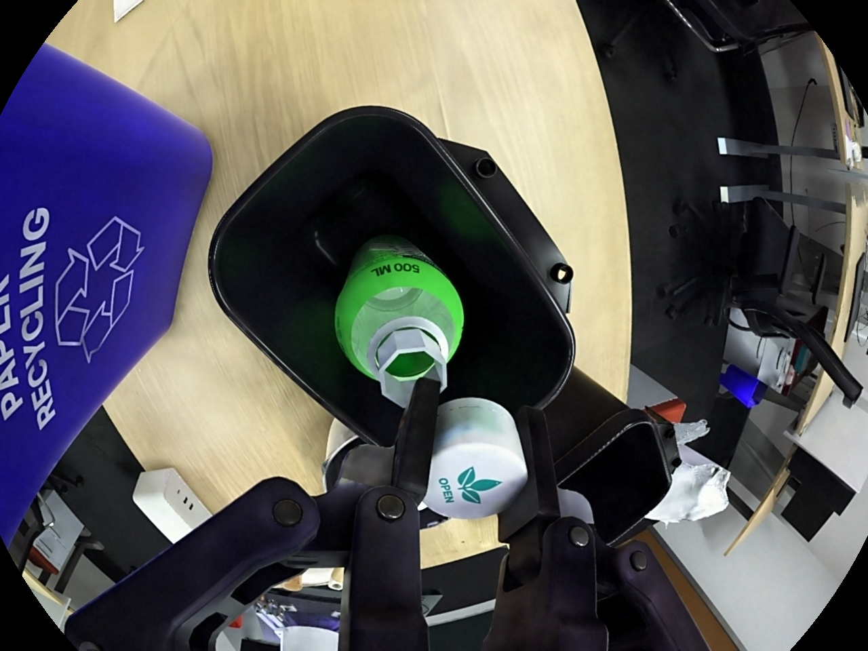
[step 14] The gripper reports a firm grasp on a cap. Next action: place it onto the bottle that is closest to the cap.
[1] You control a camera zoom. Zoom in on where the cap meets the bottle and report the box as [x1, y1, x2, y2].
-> [290, 290, 520, 520]
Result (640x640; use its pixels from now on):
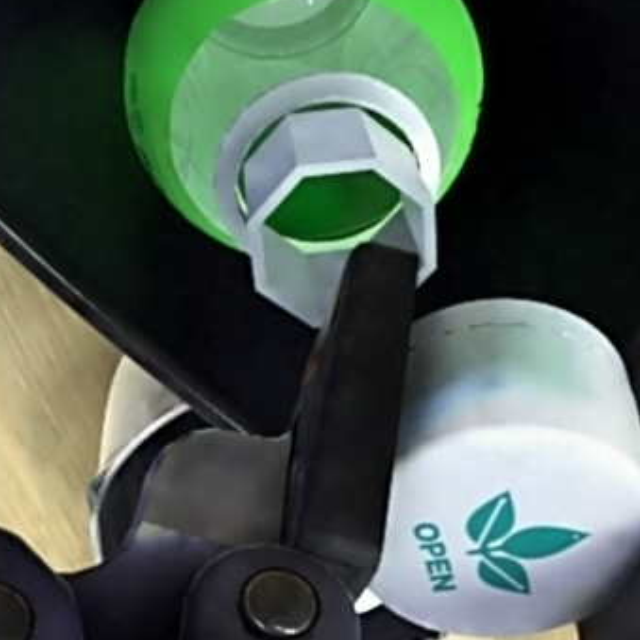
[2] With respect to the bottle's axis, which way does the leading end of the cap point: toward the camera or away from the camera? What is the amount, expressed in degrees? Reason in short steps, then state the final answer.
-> If it were straight, the cap would be seen about 42° from end-on
It's seen about 39° from end-on
Its tail end leans 42 - 39 = 3° toward the camera, so its leading end points away from the camera
So: away, 3 degrees
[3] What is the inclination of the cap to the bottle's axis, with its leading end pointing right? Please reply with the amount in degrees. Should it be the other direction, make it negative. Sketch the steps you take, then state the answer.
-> Leading end at (494, 409)
20 mm back along its center line: (505, 542)
If it were straight, that would be at (549, 539)
The difference has a component of 43.3 px left
At about 10.88 px/mm, that's 43.3 / 10.88 = 4.0 mm
Its tail end leans asin(4.0 / 20) = 12° that way, so its leading end points right
So: 12
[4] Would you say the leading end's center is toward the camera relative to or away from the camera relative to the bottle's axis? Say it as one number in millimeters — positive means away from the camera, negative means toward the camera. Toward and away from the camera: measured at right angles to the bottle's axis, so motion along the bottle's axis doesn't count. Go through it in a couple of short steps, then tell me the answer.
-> Leading end at (494, 409), bottle at (344, 246)
Gap along the axis ≈ 22.5 mm
Pushed straight on, it lands at (449, 302)
Its miss has a component of 87.2 px away from the camera
Scale that way ≈ 6.7 px/mm
Offset = 87.2 / 6.7 = 13.0 mm
So: 13.0
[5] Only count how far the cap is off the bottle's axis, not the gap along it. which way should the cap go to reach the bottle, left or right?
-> left
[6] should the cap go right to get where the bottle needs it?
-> no
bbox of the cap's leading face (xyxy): [359, 297, 628, 503]
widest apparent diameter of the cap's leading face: 270 px
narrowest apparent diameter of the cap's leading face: 205 px
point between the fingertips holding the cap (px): (504, 343)
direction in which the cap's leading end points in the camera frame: [0.03, -0.34, 0.94]
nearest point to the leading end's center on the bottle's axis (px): (371, 352)
